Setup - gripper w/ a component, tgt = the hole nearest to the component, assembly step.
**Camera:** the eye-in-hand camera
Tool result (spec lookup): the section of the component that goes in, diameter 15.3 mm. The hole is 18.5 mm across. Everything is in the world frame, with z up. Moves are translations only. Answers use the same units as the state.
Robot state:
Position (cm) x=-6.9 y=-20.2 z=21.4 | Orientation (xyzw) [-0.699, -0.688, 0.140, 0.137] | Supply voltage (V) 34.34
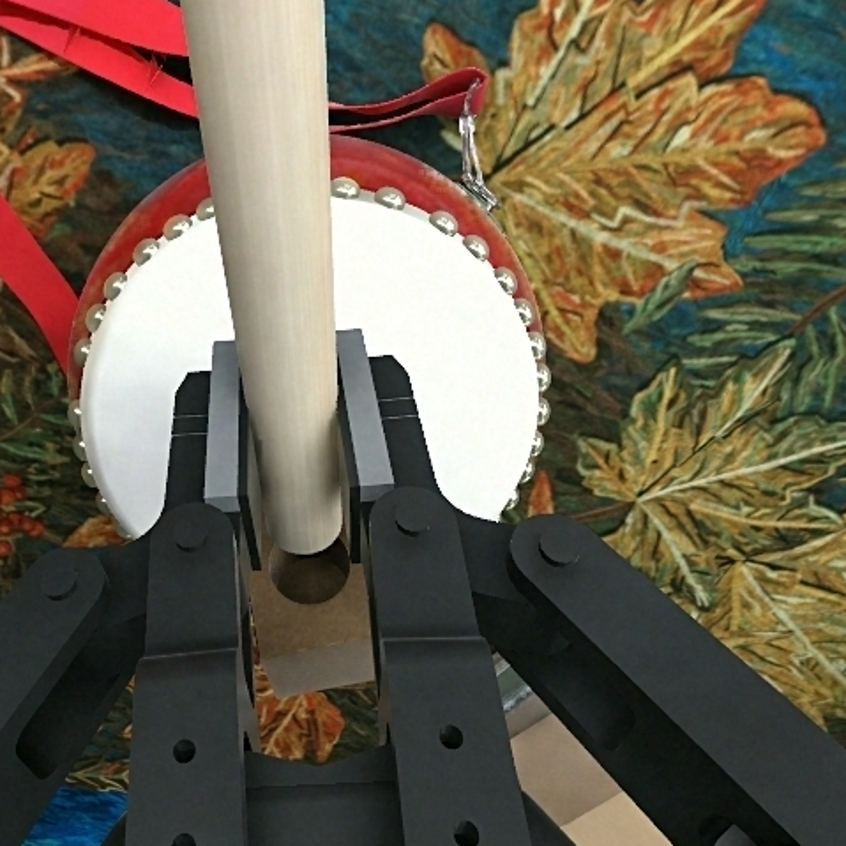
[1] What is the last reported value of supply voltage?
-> 34.34 V
